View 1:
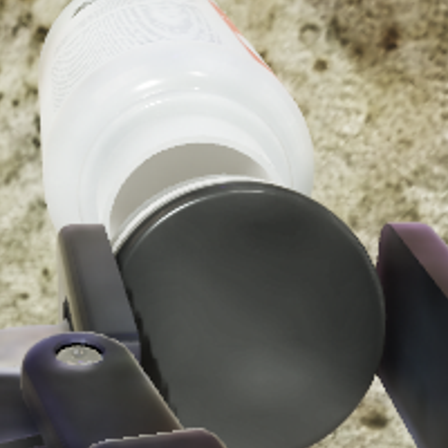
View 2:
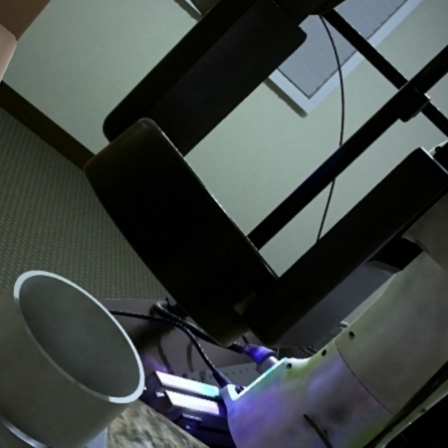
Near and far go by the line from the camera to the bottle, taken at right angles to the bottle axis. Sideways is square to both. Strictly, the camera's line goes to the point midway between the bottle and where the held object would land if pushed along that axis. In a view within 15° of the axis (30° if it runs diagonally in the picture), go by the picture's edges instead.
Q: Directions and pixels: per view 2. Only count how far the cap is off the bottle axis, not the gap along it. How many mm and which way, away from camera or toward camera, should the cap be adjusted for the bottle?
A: 4 mm away from the camera.
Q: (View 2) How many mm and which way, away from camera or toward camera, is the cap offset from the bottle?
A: 4 mm toward the camera.
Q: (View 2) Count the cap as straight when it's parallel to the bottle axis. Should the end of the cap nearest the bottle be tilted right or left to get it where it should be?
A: right
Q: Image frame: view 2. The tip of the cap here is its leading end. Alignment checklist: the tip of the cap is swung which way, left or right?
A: left
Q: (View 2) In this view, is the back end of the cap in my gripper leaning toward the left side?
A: No
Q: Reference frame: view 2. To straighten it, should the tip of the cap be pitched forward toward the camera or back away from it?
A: The tip should be pitched back away from the camera.
